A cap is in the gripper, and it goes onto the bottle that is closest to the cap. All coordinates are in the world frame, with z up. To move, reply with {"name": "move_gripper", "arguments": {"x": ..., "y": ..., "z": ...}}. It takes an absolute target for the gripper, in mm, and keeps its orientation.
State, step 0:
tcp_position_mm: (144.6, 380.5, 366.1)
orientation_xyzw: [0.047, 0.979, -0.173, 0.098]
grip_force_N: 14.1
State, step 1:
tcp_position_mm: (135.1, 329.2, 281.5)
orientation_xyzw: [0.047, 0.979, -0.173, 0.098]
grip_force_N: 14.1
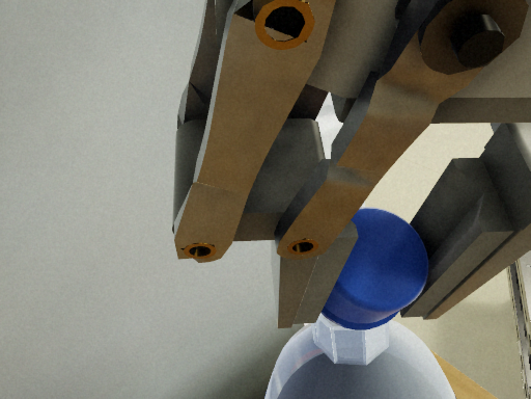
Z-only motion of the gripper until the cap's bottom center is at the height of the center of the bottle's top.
{"name": "move_gripper", "arguments": {"x": 135.1, "y": 329.2, "z": 272.4}}
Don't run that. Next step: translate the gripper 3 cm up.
{"name": "move_gripper", "arguments": {"x": 135.1, "y": 329.2, "z": 311.5}}
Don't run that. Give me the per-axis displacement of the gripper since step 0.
(-9.5, -51.3, -84.6)
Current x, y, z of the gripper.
(135.1, 329.2, 281.5)
